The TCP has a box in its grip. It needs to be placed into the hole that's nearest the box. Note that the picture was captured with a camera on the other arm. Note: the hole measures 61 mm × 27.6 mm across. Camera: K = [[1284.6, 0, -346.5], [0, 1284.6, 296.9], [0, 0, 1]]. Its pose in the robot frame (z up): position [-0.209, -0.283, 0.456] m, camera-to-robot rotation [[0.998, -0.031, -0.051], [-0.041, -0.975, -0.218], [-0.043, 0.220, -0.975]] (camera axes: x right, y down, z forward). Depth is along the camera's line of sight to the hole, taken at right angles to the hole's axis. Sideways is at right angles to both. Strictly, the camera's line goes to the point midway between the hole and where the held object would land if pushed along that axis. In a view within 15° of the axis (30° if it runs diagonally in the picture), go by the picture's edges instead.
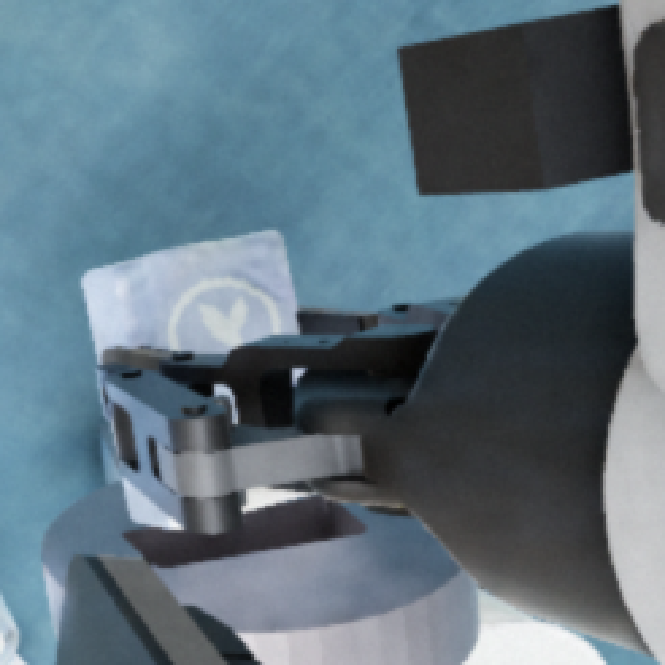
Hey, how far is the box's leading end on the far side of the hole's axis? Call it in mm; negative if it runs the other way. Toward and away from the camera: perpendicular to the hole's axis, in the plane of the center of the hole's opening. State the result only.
-0.4
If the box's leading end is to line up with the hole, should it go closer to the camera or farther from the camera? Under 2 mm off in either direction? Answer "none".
none
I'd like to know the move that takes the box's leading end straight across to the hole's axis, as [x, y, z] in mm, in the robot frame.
[0.0, 0.0, -0.4]
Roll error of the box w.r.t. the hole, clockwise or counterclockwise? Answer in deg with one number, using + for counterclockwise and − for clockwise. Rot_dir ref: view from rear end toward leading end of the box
14
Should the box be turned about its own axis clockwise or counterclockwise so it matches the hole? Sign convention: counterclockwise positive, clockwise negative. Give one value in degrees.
-14
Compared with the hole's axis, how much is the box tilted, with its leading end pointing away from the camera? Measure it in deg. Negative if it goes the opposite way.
-15
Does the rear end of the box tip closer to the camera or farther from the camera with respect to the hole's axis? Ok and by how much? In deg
Farther, 15 degrees
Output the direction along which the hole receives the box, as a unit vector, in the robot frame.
[0.18, -0.98, 0.00]
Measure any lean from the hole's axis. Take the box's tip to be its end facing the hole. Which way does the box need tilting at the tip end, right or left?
Left
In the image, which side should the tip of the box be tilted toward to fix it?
Left
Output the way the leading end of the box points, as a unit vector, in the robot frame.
[0.18, -0.95, 0.27]
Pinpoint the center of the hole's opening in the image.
(241, 532)
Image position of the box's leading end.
(239, 509)
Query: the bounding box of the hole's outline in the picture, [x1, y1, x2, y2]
[121, 497, 366, 567]
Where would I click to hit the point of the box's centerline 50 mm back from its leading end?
(198, 337)
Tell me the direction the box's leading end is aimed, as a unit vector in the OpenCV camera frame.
[0.21, 0.98, -0.07]
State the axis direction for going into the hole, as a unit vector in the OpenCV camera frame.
[0.22, 0.95, 0.21]
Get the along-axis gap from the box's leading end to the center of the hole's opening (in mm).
7.3 mm
